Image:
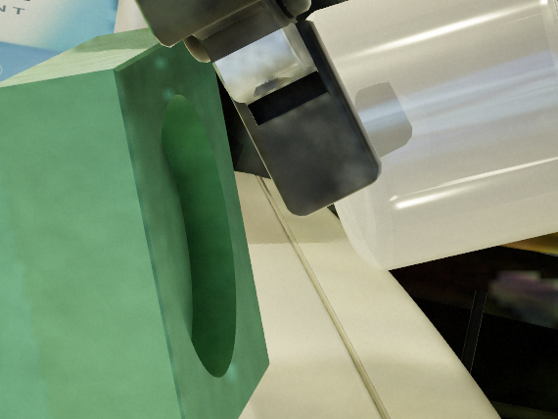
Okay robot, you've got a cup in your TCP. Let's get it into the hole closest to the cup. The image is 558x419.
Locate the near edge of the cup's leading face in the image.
(313, 146)

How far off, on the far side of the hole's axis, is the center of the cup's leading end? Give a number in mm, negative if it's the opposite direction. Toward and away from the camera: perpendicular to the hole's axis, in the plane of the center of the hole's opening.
-5

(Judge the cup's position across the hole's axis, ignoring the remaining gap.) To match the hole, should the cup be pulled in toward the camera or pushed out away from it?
Pushed out

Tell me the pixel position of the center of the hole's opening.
(200, 235)

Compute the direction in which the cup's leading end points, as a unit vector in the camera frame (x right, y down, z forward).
[-0.94, 0.25, 0.22]

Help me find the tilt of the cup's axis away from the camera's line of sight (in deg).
80°

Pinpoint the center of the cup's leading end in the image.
(337, 144)

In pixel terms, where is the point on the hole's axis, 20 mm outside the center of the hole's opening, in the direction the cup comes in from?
(282, 223)

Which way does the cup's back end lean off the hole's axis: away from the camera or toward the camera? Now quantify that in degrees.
Toward, 1°

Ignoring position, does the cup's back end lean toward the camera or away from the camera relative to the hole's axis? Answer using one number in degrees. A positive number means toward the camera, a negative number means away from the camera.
1

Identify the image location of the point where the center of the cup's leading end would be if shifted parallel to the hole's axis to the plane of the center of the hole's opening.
(185, 168)

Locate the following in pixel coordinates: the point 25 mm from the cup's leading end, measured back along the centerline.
(442, 116)

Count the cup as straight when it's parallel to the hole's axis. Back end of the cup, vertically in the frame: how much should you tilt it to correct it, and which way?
6°, down

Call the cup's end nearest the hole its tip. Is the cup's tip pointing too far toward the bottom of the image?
Yes
